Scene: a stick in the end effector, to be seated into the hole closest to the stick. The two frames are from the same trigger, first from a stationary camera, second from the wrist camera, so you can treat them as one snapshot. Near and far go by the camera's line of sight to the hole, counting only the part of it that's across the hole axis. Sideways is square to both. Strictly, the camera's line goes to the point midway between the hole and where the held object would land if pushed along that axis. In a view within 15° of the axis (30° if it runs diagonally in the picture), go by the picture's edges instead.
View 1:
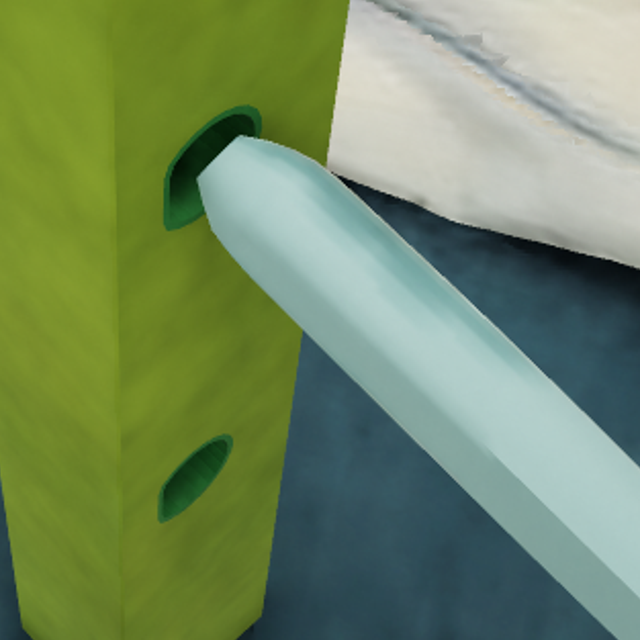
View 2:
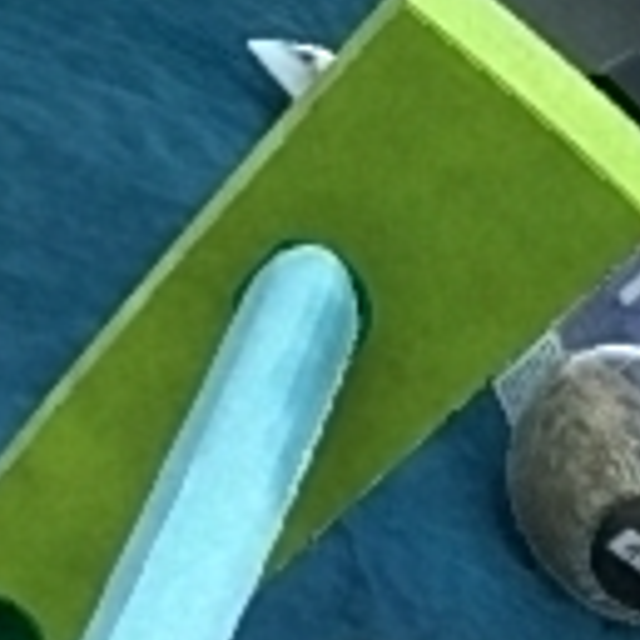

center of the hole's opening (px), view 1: [207, 168]
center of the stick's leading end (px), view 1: [218, 156]
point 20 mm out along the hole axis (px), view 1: [339, 277]
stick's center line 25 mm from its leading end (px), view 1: [387, 322]
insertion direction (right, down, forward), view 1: [-0.65, -0.56, 0.51]
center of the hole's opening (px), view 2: [300, 304]
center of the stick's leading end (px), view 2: [318, 266]
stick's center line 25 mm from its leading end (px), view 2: [253, 411]
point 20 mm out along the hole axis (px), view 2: [270, 372]
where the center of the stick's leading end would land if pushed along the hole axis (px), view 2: [322, 255]
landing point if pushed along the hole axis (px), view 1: [196, 139]

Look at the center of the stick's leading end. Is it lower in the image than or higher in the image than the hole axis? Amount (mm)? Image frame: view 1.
1.8 mm higher

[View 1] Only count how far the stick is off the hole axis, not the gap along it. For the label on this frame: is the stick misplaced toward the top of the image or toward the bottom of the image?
Top

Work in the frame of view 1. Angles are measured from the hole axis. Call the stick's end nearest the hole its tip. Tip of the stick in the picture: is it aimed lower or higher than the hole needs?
higher

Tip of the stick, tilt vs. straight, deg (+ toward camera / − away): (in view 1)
22°

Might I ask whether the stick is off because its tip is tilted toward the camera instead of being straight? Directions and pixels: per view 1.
Yes

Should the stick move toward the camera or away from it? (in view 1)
away

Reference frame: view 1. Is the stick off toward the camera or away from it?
toward
